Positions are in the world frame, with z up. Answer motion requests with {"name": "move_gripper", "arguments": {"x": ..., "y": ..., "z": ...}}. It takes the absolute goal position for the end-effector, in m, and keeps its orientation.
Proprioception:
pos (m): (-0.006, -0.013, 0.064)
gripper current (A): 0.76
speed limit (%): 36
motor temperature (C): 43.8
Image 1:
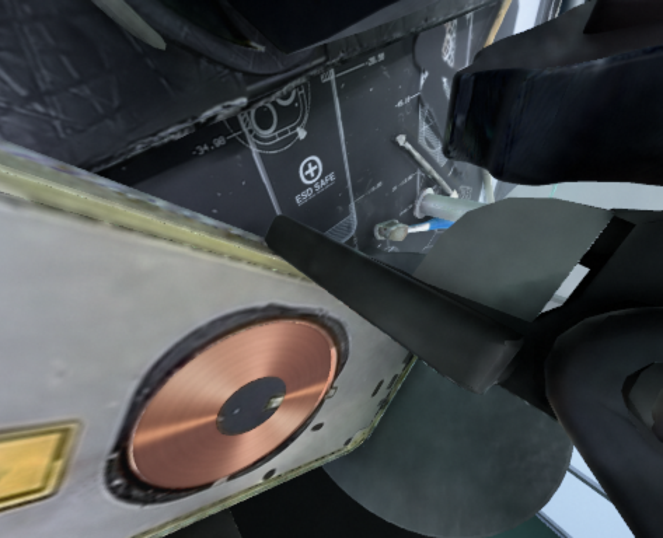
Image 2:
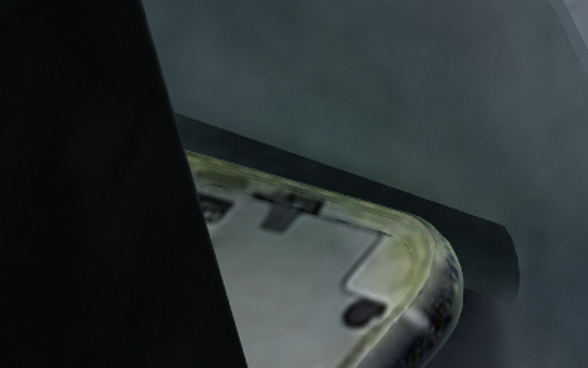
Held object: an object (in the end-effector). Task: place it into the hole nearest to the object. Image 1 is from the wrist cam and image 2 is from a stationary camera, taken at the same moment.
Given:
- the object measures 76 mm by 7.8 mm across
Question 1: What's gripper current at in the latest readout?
0.76 A
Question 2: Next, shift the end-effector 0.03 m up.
{"name": "move_gripper", "arguments": {"x": -0.006, "y": -0.013, "z": 0.094}}
